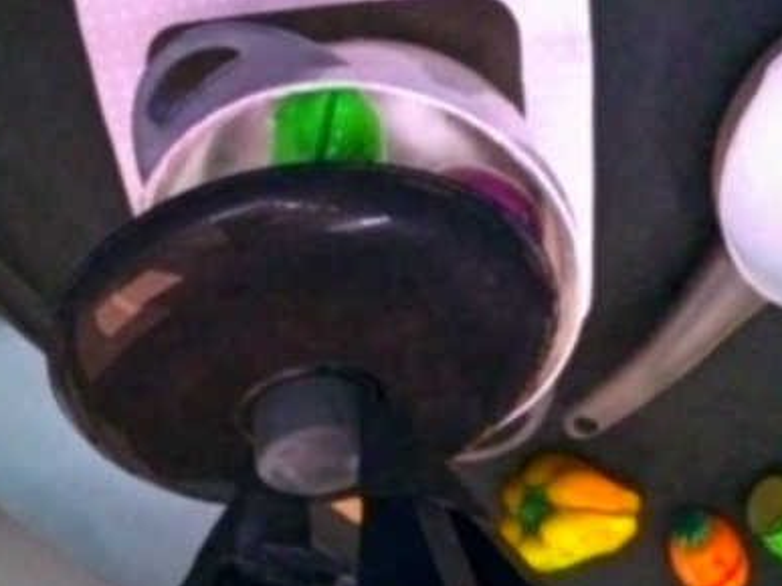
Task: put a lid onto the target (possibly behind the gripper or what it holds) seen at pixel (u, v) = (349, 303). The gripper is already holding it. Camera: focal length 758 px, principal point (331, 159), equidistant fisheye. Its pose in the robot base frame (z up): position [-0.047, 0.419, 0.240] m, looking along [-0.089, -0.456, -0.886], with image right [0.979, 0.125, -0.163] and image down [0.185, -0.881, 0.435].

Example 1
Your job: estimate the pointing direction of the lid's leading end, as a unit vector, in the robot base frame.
[-0.33, 0.13, -0.94]
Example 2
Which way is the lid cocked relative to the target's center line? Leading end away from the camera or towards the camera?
Towards
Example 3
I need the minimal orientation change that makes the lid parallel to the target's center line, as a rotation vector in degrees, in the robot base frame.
[-8, -19, 0]
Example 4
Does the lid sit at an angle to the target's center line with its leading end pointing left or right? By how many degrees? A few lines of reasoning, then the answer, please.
Leading end at (308, 365)
20 mm back along its center line: (321, 438)
If it were straight, that would be at (290, 428)
The difference has a component of 32.9 px right
At about 4.88 px/mm, that's 32.9 / 4.88 = 6.7 mm
Its back end leans asin(6.7 / 20) = 20° that way, so its leading end points left
Answer: Left, 20°
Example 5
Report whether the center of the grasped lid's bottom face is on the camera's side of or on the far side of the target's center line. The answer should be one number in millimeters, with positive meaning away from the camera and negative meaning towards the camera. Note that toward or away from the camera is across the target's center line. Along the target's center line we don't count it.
1.7
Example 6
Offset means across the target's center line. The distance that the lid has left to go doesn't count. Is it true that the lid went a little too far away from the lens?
Yes
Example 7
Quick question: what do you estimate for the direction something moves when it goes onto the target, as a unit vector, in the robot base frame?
[0.00, 0.00, -1.00]
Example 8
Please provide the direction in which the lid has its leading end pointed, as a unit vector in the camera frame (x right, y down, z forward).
[-0.15, -0.58, 0.80]
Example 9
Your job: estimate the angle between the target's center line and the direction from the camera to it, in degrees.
38°
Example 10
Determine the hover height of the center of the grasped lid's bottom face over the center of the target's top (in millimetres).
23.8 mm
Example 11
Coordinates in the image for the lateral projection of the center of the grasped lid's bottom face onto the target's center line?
(334, 365)
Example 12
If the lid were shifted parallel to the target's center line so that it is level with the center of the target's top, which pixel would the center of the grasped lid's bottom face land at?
(326, 302)
